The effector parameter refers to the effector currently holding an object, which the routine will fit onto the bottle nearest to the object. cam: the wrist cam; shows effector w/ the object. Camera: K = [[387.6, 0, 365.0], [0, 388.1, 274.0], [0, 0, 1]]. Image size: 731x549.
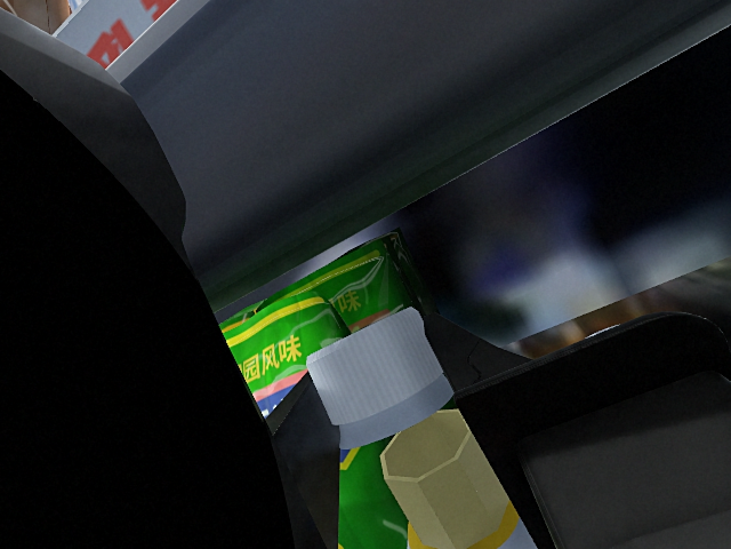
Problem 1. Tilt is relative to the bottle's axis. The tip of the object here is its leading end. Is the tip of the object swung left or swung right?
It's swung left.

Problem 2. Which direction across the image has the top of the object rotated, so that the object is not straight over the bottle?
Right

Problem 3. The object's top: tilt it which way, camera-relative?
Toward the camera.

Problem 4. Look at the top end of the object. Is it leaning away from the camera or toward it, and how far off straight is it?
Away from the camera, 13 degrees

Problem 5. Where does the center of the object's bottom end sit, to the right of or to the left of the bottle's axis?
left

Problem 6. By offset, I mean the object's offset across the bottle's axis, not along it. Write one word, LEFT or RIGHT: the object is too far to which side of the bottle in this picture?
LEFT
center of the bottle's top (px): (424, 442)
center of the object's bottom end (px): (398, 414)
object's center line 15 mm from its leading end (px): (376, 366)
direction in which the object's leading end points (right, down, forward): [0.43, 0.89, -0.14]
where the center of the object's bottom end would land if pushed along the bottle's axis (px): (416, 446)
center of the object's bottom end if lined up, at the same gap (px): (406, 410)
